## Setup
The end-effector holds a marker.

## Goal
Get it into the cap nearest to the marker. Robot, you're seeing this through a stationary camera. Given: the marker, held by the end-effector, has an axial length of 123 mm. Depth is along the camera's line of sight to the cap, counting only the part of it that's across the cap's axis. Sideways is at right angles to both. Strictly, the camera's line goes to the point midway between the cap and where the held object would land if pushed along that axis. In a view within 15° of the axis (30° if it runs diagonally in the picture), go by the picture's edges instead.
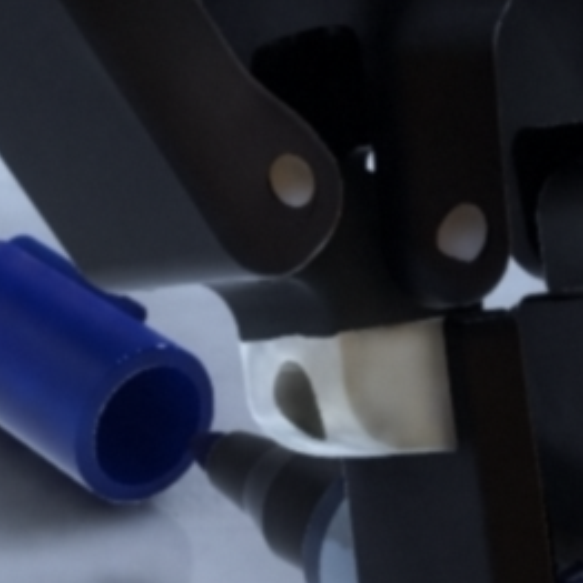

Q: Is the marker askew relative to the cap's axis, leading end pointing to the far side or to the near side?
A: far side

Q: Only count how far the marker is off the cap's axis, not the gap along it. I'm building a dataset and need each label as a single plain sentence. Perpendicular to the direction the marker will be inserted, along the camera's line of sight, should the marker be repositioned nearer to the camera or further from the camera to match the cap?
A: It should be repositioned further from the camera.

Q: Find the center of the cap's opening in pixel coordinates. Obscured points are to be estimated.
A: (147, 425)

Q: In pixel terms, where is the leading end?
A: (193, 440)

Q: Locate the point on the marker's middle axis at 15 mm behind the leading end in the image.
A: (279, 486)

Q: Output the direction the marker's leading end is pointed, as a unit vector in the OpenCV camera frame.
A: [-0.56, -0.32, 0.76]

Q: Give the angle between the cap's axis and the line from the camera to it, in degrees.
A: 43.4°

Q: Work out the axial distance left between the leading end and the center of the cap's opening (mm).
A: 9.2 mm

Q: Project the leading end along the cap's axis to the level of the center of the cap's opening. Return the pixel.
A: (142, 407)

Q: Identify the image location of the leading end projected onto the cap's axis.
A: (198, 459)
